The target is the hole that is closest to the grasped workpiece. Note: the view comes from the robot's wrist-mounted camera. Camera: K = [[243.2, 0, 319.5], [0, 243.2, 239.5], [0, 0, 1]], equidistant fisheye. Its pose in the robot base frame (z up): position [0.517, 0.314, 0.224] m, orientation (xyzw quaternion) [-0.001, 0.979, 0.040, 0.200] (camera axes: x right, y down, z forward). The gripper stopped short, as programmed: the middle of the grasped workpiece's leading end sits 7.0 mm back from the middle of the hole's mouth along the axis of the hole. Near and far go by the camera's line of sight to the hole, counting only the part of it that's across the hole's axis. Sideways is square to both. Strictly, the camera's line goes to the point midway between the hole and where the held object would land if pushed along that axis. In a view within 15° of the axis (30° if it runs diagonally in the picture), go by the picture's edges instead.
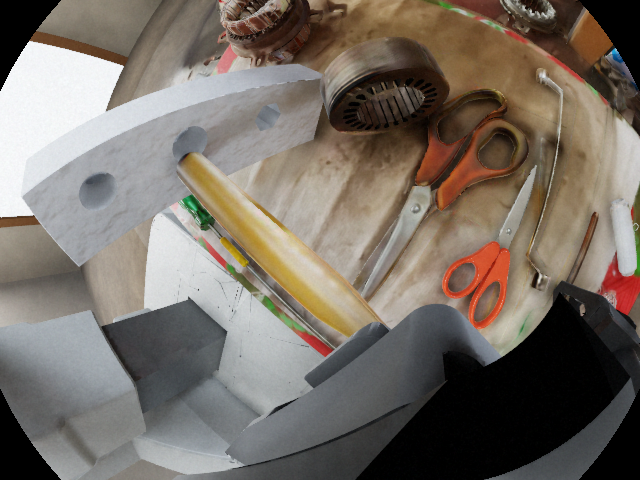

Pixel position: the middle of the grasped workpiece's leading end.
[188, 164]

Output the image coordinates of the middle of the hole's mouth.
[190, 144]

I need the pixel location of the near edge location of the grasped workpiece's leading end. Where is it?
[180, 156]

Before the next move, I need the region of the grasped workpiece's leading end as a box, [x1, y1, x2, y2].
[175, 150, 201, 176]

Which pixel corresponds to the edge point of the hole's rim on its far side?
[199, 155]

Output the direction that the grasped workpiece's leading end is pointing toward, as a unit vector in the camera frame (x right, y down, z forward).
[-0.73, -0.64, 0.23]

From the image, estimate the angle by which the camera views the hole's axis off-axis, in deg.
38°

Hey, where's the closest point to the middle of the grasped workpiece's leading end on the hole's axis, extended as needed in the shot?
[194, 149]

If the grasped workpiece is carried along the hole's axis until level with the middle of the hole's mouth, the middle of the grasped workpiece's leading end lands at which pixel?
[184, 159]

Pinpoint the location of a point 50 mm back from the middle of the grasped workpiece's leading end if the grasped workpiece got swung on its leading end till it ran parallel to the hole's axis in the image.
[229, 209]

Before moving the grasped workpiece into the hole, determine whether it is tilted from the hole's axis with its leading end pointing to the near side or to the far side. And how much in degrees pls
Near side, 1°

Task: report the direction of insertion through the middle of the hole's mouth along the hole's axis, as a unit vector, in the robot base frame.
[0.77, -0.63, 0.00]

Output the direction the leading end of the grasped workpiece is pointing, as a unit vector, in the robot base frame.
[0.78, -0.63, 0.03]

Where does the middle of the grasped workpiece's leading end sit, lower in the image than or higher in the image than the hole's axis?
Lower

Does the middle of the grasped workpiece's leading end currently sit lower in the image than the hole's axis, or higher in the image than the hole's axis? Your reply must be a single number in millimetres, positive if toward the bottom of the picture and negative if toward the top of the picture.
9

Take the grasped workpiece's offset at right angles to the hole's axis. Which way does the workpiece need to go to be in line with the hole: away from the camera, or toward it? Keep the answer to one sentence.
It needs to go toward the camera.
